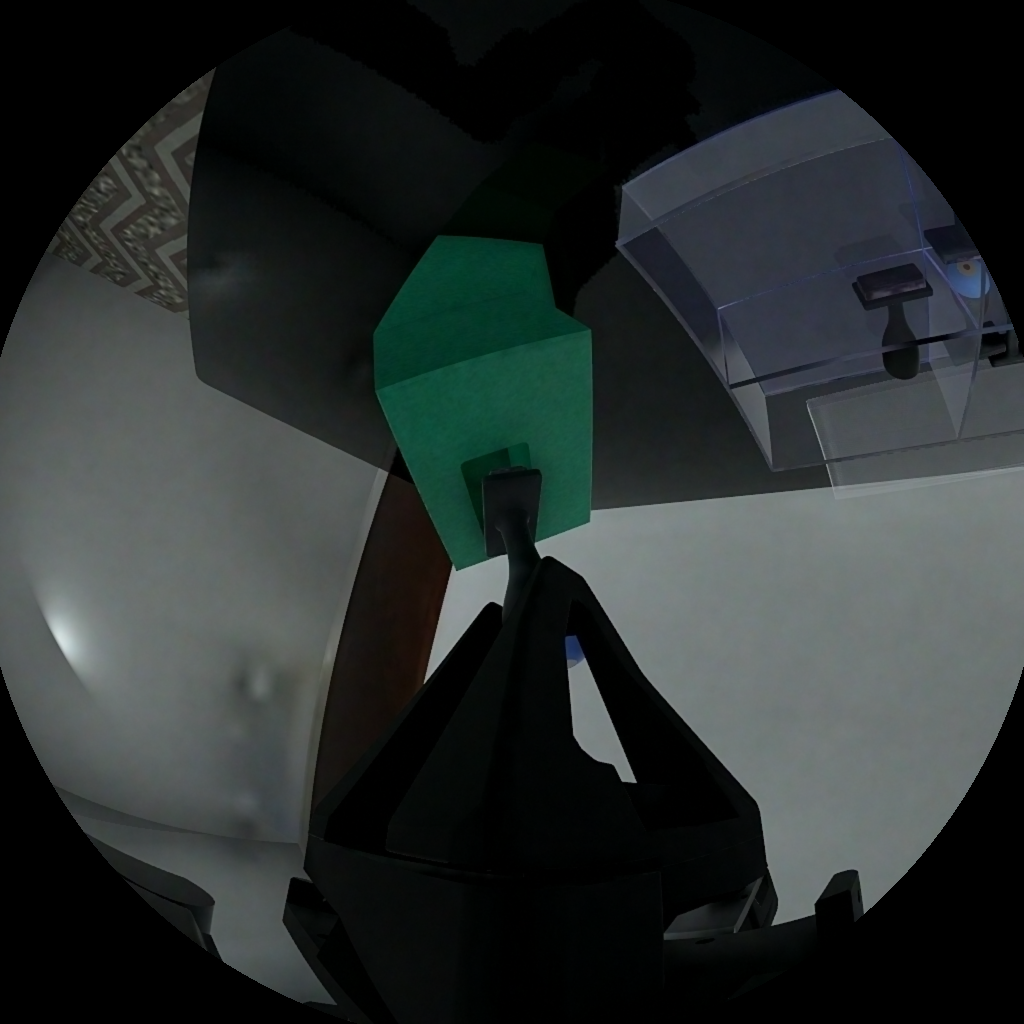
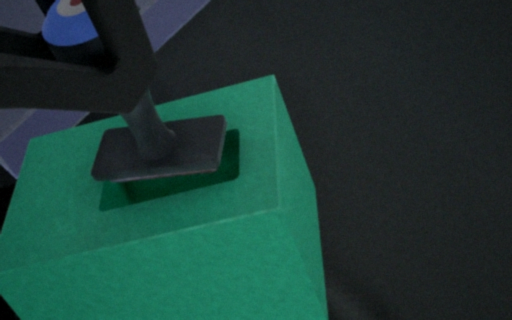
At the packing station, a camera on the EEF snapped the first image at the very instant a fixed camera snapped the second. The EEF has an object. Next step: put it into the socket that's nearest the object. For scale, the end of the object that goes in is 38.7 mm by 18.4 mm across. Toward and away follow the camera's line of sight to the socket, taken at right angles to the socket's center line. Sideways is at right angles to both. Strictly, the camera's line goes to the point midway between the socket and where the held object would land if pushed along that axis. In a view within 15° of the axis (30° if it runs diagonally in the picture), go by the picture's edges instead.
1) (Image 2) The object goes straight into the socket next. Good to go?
Not yet. Swing the object's rear end 6° away from the camera, pivoting on its leading end. Twist it 9° counterclockwise, as seen from its rear end. Then push it straight in.

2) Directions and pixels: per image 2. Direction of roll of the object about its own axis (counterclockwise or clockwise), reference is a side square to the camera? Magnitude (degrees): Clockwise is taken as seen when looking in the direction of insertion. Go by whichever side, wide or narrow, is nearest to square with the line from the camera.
32° clockwise

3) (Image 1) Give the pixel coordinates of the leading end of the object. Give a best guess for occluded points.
(506, 502)

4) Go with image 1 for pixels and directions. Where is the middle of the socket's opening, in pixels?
(504, 498)

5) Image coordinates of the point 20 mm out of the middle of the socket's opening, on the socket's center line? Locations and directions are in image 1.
(523, 539)

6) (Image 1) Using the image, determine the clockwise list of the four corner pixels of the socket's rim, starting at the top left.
(459, 463), (527, 440), (539, 524), (485, 544)

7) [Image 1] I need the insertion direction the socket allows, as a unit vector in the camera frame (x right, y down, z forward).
[-0.32, -0.69, 0.65]

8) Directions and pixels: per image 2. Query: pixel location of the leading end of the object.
(167, 163)

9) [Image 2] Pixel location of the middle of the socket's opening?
(170, 169)

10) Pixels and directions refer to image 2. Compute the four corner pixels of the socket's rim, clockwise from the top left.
(107, 161), (239, 127), (239, 178), (97, 212)

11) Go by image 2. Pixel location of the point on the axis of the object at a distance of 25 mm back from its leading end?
(134, 104)

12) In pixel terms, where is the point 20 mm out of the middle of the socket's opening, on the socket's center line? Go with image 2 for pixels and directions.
(143, 118)

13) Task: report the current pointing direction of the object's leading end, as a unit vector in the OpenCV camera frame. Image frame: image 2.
[0.28, 0.65, 0.71]

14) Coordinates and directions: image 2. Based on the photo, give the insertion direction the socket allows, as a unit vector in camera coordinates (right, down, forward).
[0.30, 0.72, 0.63]

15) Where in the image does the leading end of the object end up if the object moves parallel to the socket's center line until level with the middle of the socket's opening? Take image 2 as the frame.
(170, 169)

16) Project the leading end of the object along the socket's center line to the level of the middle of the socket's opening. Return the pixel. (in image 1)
(504, 498)
